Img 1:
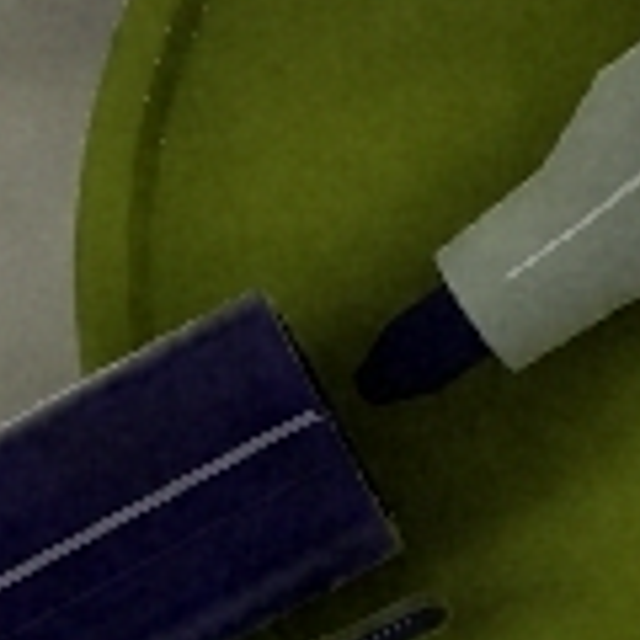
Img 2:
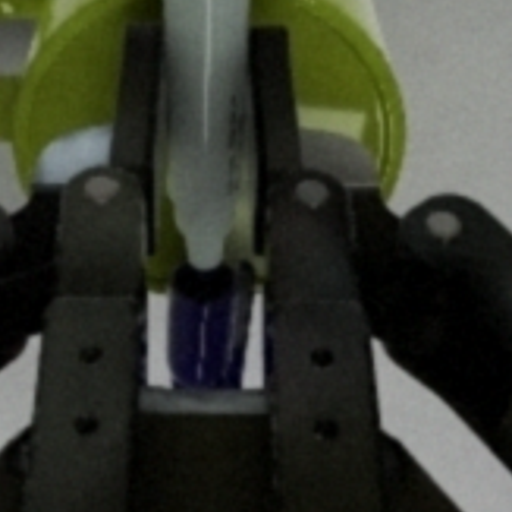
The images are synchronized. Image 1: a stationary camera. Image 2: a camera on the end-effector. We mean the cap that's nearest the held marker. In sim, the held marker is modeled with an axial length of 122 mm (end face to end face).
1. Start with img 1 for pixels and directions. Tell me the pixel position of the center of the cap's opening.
(334, 417)
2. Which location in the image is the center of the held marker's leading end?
(357, 395)
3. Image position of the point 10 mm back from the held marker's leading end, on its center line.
(516, 284)
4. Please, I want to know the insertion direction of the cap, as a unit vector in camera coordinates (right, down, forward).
[-0.88, 0.47, 0.03]
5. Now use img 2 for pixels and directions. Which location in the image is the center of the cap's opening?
(203, 280)
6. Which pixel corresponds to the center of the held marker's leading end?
(204, 278)
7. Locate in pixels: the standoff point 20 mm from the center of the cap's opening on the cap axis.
(208, 206)
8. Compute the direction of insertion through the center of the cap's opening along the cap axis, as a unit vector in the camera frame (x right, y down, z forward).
[-0.05, 0.89, 0.46]
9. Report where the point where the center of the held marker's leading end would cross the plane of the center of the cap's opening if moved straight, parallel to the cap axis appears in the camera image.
(204, 284)
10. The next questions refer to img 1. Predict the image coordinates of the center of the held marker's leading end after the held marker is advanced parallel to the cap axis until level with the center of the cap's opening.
(329, 411)
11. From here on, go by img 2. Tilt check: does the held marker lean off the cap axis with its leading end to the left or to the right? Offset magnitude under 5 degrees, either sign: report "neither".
neither
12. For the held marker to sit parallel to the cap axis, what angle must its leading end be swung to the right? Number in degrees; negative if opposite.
-3
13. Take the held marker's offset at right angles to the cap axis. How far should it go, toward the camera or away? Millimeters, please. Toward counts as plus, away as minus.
-1.5 mm
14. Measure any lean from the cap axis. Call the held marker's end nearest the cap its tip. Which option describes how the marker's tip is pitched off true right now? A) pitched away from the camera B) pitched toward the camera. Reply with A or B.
A
